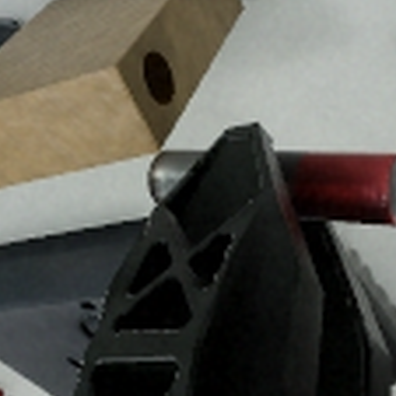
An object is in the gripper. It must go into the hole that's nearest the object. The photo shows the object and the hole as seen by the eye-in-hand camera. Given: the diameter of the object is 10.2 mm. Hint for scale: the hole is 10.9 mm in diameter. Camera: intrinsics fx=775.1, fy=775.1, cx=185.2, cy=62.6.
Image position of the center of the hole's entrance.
[159, 78]
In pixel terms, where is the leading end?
[164, 178]
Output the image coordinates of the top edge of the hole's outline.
[152, 50]
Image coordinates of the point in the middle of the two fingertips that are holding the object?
[268, 159]
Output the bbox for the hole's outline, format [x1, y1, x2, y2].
[143, 51, 174, 105]
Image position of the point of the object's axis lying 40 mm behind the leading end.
[381, 188]
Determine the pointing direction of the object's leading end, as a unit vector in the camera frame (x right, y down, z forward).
[-0.79, 0.06, 0.61]
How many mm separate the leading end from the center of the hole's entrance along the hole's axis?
4 mm
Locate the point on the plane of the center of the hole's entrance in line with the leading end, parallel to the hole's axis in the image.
[144, 182]
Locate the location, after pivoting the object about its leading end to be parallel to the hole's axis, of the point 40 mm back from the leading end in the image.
[388, 132]
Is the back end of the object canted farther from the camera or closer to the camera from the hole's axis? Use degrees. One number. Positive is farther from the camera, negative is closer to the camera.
-10
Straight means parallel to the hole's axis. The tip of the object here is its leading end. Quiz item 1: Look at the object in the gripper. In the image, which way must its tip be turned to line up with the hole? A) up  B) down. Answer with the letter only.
B
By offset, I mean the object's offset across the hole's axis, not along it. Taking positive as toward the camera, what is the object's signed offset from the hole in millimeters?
+14 mm
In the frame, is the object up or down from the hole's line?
It's down from the line in the frame.
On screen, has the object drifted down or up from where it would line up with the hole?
Down
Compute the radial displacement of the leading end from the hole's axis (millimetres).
23 mm
